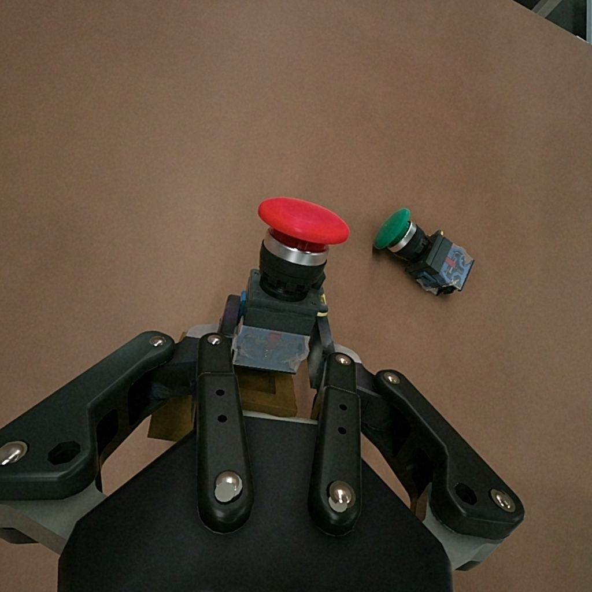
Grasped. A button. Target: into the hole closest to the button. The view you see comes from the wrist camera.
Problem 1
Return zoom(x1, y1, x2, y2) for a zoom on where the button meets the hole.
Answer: zoom(110, 190, 370, 450)
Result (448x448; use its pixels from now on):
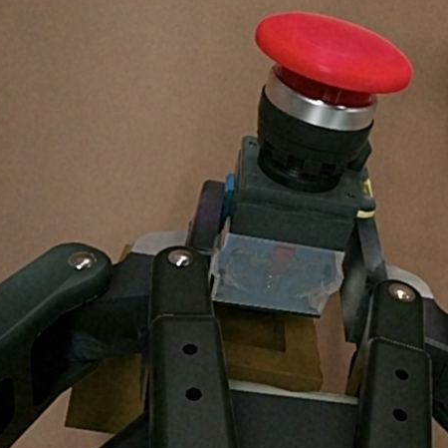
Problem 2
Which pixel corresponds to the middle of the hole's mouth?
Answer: x=223, y=306
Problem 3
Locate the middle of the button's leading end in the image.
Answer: x=264, y=280
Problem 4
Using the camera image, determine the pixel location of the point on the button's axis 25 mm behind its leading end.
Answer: x=284, y=216
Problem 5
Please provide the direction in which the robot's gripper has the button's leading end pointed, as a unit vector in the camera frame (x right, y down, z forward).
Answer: [-0.28, 0.83, 0.49]
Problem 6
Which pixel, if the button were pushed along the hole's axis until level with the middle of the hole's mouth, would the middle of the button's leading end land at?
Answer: x=255, y=307
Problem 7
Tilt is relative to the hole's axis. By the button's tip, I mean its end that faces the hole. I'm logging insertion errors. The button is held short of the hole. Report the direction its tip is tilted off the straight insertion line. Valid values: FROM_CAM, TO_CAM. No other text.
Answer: FROM_CAM
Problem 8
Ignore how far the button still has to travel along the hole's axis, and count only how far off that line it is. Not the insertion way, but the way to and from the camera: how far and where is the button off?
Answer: 4.1 mm too far from the camera
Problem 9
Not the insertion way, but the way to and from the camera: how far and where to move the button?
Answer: 4.1 mm closer to the camera
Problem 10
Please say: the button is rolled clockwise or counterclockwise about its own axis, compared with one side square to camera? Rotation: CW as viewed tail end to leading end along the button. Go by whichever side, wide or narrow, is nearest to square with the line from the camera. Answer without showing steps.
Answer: Counterclockwise
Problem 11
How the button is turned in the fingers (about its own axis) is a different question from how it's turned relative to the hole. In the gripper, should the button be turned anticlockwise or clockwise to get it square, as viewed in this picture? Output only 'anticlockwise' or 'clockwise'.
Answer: clockwise
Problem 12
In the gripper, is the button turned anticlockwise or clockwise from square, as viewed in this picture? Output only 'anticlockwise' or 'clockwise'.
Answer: anticlockwise
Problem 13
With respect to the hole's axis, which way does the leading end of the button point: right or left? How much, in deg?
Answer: 1° right
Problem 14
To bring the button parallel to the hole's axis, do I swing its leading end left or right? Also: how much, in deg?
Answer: 1° left
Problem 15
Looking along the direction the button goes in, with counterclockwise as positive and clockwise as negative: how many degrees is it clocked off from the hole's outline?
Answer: 3°
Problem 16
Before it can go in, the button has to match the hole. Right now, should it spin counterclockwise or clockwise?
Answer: clockwise
